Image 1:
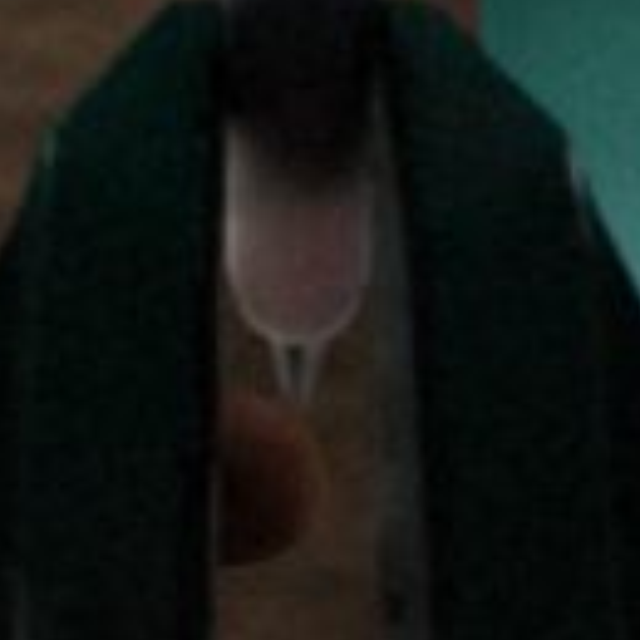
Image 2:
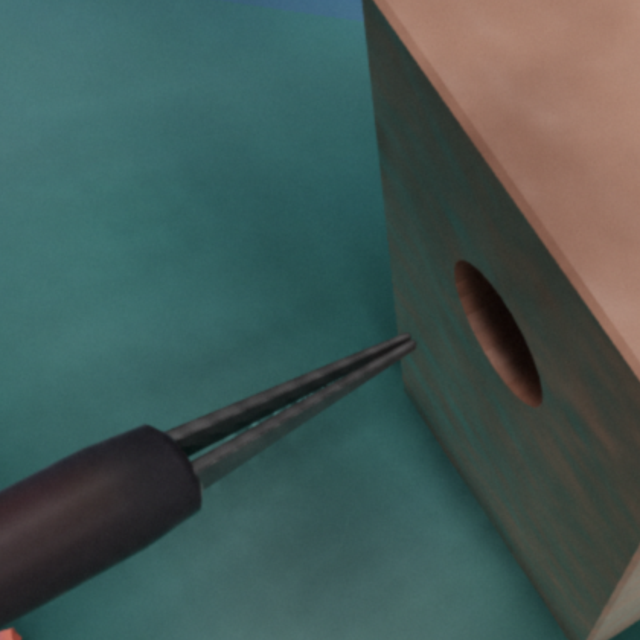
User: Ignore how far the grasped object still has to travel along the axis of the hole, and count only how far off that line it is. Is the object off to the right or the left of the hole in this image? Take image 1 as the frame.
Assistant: The right

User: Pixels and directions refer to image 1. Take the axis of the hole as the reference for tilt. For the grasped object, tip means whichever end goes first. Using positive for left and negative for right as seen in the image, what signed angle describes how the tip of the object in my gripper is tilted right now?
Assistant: -3°

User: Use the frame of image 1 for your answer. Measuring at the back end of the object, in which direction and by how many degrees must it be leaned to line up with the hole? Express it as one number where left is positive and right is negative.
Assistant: -3°

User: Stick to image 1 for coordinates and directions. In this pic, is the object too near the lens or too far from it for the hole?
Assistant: Too far

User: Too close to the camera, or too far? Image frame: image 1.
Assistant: Too far.

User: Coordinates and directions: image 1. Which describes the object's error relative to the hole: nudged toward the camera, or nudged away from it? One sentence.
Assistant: It's nudged away from the camera.

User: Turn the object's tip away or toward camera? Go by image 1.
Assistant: toward

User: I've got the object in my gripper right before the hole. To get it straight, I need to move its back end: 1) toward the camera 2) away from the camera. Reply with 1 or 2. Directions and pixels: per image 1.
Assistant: 2

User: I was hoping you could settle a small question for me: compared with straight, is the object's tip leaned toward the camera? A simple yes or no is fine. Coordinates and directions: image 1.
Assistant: No
